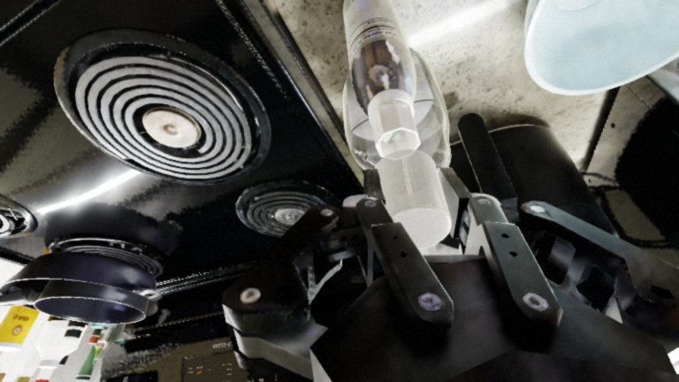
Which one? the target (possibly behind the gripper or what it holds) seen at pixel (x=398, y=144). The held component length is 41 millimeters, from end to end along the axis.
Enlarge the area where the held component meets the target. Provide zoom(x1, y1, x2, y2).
zoom(300, 40, 520, 260)
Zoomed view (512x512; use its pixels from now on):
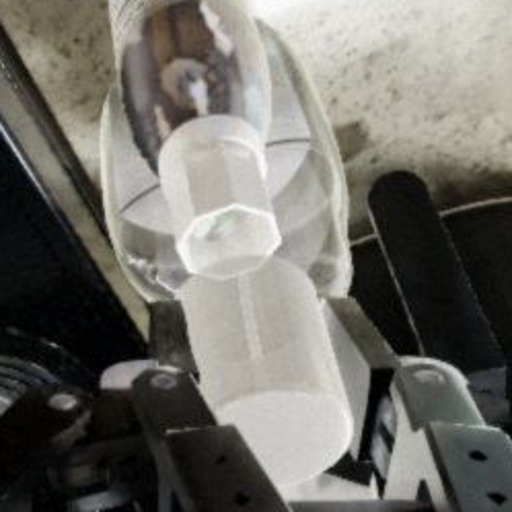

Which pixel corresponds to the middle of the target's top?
(228, 244)

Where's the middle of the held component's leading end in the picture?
(242, 313)

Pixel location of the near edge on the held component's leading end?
(229, 256)

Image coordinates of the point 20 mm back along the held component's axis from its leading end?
(255, 371)

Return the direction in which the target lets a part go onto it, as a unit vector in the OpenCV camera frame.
[-0.05, -0.80, 0.60]

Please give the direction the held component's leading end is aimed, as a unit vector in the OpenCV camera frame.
[0.01, -0.70, 0.72]

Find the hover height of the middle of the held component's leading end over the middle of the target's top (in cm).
3.32

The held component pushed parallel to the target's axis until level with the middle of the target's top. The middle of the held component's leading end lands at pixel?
(221, 220)

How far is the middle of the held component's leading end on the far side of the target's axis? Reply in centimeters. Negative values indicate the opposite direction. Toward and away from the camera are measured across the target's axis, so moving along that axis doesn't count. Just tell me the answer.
-0.95

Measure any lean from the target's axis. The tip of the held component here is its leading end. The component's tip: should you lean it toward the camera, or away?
toward

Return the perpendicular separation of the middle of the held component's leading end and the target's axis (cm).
0.96
